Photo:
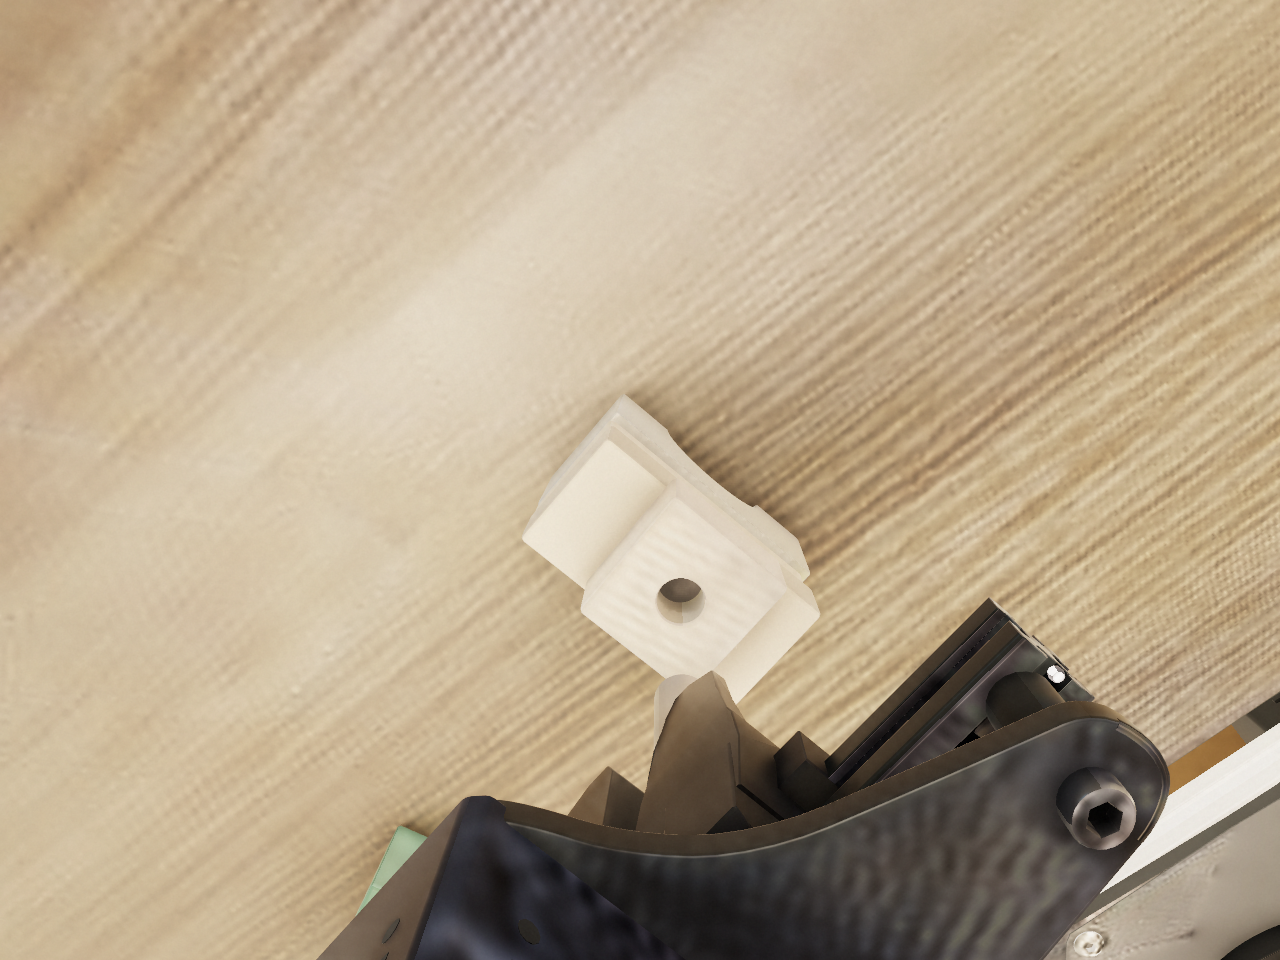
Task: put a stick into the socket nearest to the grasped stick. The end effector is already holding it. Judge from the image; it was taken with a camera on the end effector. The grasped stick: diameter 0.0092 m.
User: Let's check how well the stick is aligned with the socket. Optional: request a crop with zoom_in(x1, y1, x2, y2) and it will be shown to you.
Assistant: zoom_in(570, 480, 830, 740)
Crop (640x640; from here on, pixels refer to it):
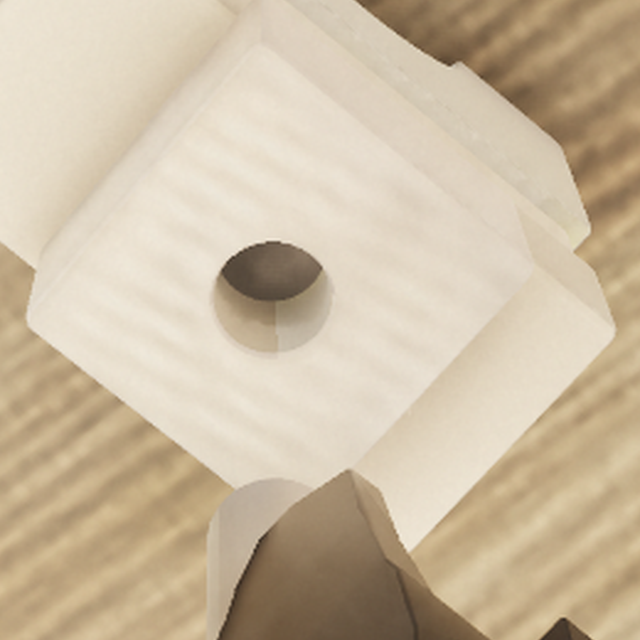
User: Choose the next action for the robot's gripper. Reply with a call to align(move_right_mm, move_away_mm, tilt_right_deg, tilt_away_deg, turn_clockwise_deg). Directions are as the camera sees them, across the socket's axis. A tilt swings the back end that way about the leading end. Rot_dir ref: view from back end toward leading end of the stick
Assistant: align(0.2, -4.6, -1, 0, 0)
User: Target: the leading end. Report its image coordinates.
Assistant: (275, 538)
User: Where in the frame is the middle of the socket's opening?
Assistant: (272, 301)
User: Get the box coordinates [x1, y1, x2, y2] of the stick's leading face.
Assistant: [207, 475, 342, 600]
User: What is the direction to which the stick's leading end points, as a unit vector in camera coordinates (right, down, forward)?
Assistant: [0.02, -0.24, 0.97]
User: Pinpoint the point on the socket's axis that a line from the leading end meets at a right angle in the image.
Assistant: (276, 475)
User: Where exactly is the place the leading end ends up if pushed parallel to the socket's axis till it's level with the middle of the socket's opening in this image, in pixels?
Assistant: (271, 356)
